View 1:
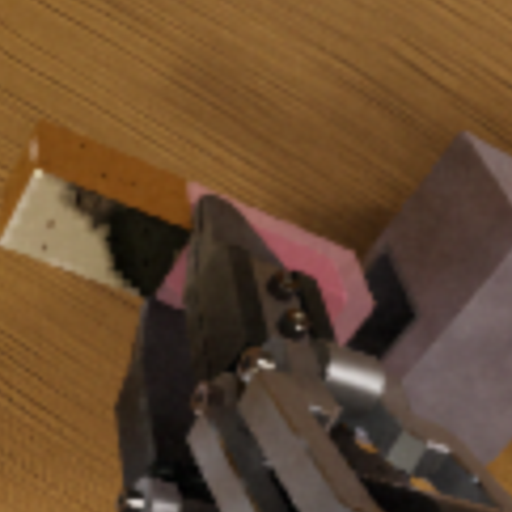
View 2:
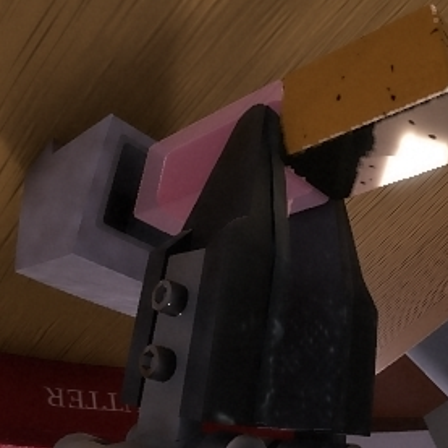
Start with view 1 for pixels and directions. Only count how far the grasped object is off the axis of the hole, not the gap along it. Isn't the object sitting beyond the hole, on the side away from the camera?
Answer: No
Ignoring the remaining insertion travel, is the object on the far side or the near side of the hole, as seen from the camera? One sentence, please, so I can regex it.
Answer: It is on the near side.
